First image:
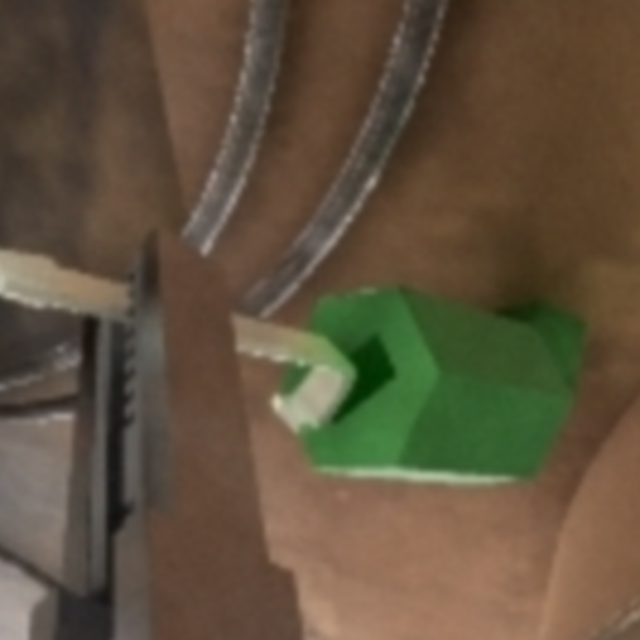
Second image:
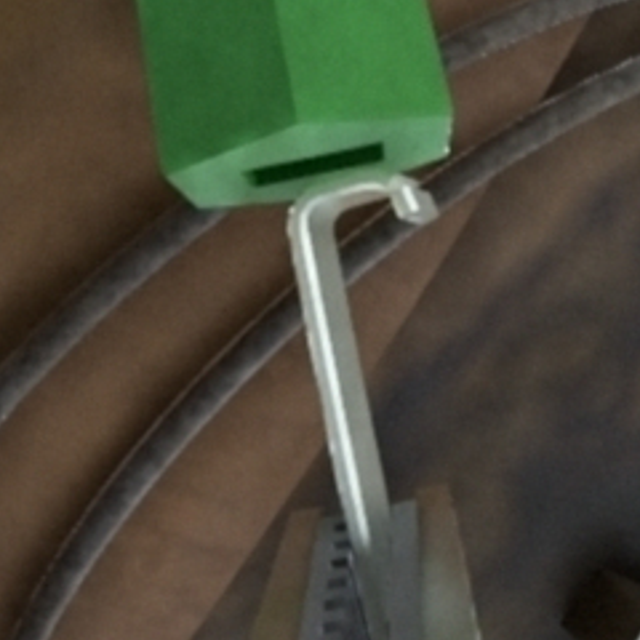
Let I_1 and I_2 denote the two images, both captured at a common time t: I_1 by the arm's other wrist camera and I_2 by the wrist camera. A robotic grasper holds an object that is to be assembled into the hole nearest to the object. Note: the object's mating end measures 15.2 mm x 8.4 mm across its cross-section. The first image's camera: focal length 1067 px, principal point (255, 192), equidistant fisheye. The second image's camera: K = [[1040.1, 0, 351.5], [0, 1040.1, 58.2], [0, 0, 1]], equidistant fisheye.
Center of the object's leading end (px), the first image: (329, 388)
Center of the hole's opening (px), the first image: (355, 379)
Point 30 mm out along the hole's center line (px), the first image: (230, 354)
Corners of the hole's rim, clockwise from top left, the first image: (315, 382), (377, 331), (397, 375), (333, 426)
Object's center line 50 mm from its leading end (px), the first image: (98, 339)
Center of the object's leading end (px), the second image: (354, 179)
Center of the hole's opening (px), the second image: (315, 166)
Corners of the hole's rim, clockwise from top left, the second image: (239, 171), (383, 141), (385, 160), (252, 188)
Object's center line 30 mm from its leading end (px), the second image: (408, 442)
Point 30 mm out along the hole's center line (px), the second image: (369, 429)
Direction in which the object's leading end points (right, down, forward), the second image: [-0.19, -0.93, 0.32]
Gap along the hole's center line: 2.3 mm
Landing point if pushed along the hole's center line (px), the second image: (350, 159)
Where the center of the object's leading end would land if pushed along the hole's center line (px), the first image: (338, 389)
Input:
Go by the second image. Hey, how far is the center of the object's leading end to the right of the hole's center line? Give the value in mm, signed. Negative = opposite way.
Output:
4.1
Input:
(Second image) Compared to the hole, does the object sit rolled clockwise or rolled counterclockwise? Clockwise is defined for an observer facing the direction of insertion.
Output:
Counterclockwise
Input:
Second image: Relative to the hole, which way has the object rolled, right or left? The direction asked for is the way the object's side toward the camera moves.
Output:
Left
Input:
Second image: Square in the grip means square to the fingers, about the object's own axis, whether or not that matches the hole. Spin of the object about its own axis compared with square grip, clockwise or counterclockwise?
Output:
Counterclockwise
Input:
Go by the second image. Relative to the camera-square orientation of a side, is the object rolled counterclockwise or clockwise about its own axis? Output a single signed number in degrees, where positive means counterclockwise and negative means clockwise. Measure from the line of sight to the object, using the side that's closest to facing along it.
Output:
20.2
